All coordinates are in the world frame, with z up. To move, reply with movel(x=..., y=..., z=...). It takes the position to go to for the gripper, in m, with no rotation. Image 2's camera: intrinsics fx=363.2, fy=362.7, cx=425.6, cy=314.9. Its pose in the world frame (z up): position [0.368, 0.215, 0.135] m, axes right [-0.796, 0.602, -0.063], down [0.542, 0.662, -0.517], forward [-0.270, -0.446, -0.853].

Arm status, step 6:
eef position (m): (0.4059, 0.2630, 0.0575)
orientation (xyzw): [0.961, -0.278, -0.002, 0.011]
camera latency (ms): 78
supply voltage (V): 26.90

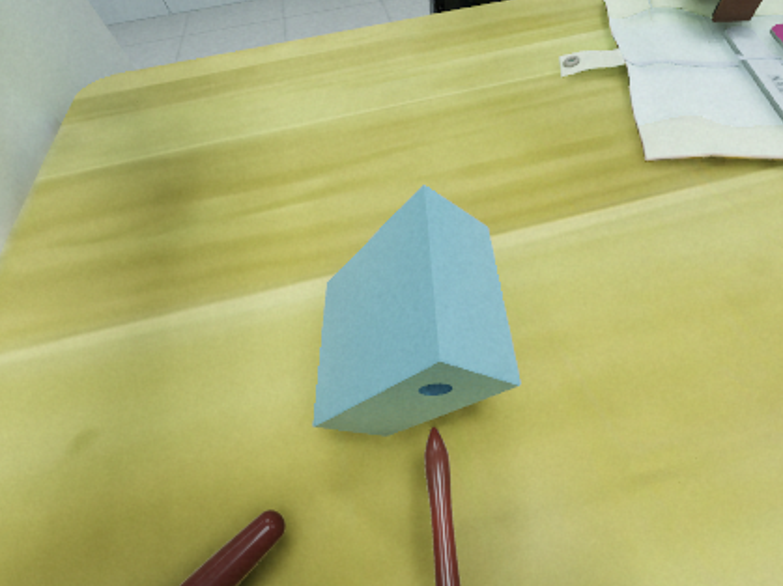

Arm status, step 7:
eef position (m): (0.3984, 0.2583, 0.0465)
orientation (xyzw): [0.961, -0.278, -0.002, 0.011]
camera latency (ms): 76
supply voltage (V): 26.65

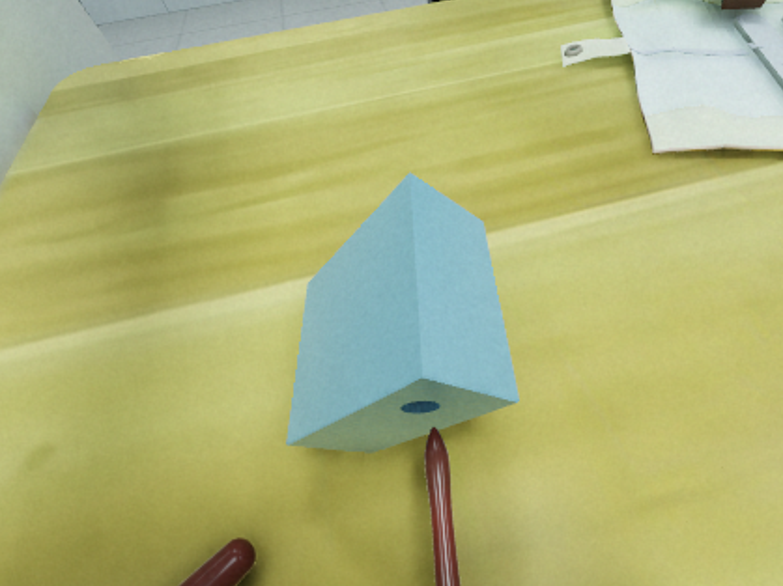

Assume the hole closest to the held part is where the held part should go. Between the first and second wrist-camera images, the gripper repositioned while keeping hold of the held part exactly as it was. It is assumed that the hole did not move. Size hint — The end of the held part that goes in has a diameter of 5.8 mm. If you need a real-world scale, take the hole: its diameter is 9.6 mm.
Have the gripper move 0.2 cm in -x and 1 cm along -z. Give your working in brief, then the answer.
Now at (0.3984, 0.2583, 0.0465)
Move by (-0.0020, 0.0000, -0.0100)
x: 0.3984 - 0.0020 = 0.3964
y: 0.2583 + 0.0000 = 0.2583
z: 0.0465 - 0.0100 = 0.0365
So: movel(x=0.3964, y=0.2583, z=0.0365)
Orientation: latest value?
[0.961, -0.278, -0.002, 0.011]
